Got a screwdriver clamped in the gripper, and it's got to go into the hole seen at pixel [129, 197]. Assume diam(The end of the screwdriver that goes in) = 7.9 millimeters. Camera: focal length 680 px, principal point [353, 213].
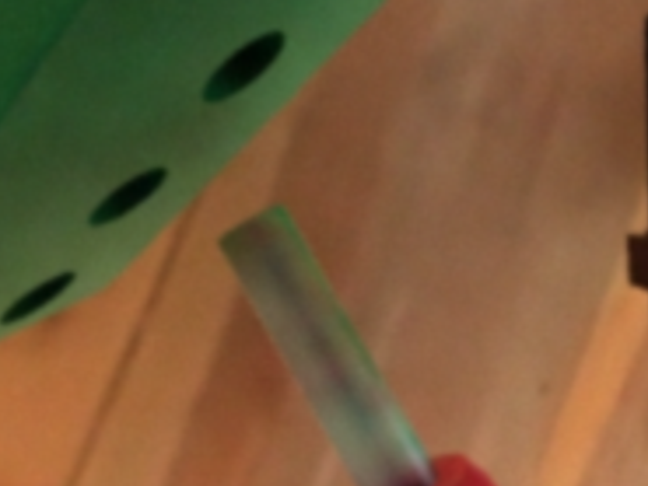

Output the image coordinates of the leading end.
[250, 222]
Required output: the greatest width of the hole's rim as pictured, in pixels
96 px
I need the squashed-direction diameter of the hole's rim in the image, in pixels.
26 px
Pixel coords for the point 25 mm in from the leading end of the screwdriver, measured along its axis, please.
[374, 440]
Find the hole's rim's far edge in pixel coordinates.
[138, 204]
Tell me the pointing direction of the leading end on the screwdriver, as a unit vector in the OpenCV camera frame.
[-0.50, -0.86, 0.06]
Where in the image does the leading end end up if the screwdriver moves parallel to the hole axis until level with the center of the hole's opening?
[190, 149]
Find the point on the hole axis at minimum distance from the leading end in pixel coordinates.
[188, 271]
